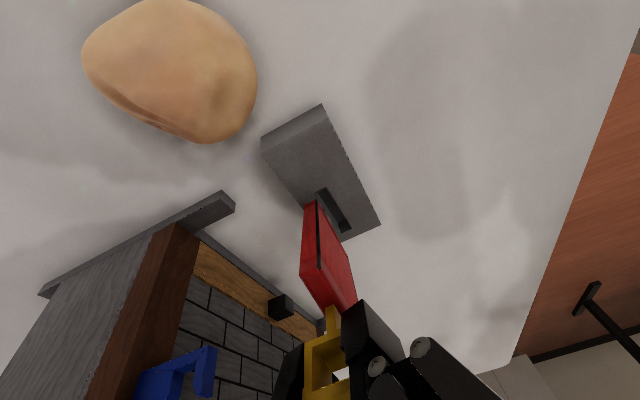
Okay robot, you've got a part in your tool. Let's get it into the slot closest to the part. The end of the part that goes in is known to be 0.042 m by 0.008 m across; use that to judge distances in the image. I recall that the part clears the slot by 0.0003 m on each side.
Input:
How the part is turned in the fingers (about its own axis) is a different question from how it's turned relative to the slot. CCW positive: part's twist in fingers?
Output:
-15°
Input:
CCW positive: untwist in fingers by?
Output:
+15°
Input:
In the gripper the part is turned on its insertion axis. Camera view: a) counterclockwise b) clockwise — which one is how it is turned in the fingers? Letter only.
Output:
b
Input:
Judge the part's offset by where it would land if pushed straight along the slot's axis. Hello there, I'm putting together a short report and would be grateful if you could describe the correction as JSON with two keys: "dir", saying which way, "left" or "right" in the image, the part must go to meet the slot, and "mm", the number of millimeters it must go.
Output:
{"dir": "right", "mm": 7.2}
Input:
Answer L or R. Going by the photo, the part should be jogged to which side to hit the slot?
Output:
R
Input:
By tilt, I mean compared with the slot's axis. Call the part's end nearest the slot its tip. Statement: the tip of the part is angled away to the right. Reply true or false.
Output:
true
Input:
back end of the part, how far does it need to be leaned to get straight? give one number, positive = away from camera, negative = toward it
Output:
+22°
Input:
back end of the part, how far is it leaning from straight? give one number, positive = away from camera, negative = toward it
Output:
-22°
